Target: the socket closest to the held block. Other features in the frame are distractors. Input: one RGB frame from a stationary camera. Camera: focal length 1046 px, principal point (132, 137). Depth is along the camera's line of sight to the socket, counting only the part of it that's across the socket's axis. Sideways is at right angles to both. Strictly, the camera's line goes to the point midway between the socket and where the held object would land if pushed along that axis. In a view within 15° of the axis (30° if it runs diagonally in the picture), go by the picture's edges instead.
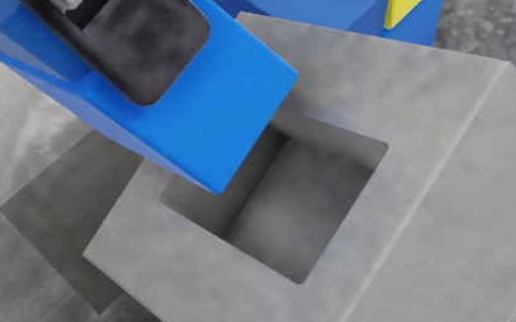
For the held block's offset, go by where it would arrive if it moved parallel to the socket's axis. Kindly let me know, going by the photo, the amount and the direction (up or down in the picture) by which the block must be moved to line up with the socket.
Down, 3 mm
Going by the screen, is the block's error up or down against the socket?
The error is up on the screen.
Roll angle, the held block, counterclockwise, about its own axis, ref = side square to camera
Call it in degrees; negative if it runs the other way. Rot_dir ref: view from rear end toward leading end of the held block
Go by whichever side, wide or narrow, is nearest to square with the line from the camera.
8
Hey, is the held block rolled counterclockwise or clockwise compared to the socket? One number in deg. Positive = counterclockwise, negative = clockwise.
0
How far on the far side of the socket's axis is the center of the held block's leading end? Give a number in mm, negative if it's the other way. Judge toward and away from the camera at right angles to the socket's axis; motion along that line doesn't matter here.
27
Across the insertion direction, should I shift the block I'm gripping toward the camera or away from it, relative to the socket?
I should shift it toward the camera.
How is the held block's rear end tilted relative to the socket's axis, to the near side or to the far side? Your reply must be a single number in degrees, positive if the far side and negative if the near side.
1
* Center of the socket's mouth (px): (260, 176)
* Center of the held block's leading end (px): (193, 108)
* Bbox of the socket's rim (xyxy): [156, 90, 391, 286]
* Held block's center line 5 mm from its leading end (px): (178, 97)
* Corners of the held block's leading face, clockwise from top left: (172, 39), (301, 73), (219, 196), (106, 137)
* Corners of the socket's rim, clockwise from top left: (228, 90), (391, 144), (301, 286), (156, 200)
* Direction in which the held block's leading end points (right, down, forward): [0.73, 0.52, 0.44]
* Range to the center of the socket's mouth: 23.1 cm
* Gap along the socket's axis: 9 mm
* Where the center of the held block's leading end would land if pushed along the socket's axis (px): (218, 127)
